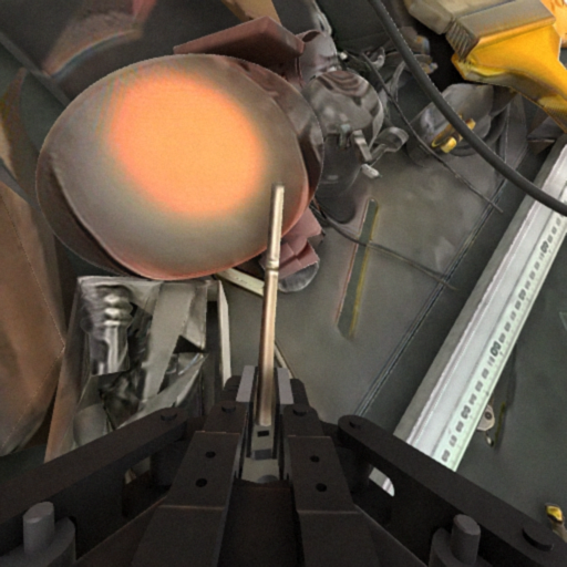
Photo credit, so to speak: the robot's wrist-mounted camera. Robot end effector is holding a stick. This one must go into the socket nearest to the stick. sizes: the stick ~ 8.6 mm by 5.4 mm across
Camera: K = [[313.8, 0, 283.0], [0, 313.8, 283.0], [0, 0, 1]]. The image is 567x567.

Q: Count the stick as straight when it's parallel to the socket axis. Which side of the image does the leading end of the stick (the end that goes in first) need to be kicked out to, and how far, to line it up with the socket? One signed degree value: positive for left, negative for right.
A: -7°
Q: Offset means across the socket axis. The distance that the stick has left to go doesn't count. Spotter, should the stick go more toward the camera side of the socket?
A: No
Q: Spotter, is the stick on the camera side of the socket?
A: Yes
